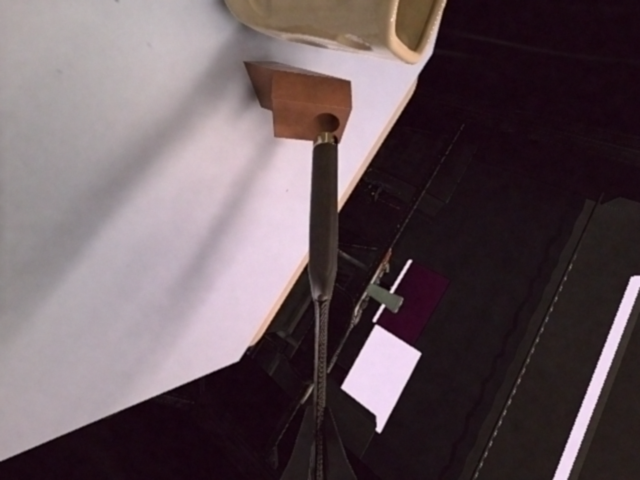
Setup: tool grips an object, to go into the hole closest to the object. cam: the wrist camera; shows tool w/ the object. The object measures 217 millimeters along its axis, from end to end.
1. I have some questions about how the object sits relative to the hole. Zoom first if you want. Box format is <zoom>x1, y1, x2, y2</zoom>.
<zoom>250, 70, 430, 250</zoom>
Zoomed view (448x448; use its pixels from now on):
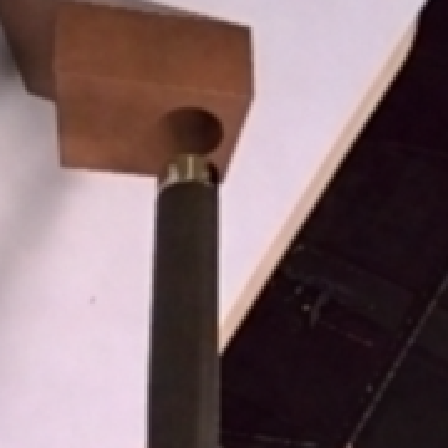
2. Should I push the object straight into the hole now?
Yes. It's lined up and straight, so guide it straight in.
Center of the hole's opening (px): [188, 134]
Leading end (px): [188, 172]
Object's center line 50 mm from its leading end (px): [189, 331]
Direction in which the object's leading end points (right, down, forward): [0.00, -0.98, 0.21]
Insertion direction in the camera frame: [0.00, -0.97, 0.24]
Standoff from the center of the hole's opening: 13 mm
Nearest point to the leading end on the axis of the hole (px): [189, 172]
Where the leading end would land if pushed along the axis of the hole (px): [188, 134]
